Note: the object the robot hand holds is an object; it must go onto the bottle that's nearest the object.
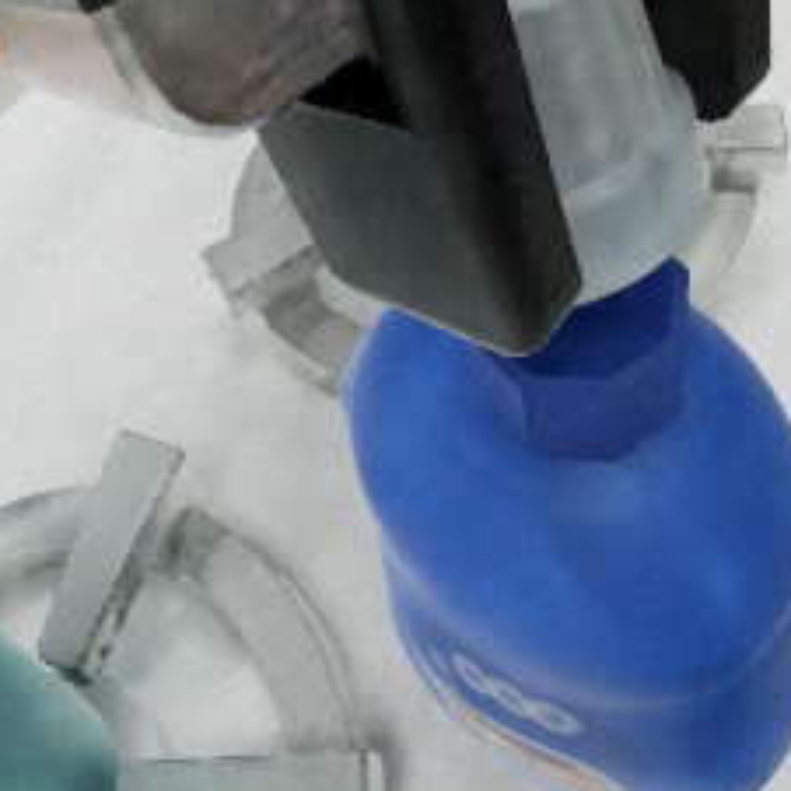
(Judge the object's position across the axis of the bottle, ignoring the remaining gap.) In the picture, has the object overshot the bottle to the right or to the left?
It has overshot to the left.

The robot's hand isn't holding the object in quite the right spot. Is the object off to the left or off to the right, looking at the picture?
It's off to the left.

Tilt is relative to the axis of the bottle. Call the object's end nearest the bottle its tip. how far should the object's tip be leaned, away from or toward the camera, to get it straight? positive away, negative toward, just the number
+9.2°

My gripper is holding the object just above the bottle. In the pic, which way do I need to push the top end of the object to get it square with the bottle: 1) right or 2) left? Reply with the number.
1

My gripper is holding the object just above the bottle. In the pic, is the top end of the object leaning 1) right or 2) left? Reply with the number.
2

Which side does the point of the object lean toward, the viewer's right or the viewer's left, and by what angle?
The viewer's right, 14.3°

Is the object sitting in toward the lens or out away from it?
out

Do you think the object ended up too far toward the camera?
No
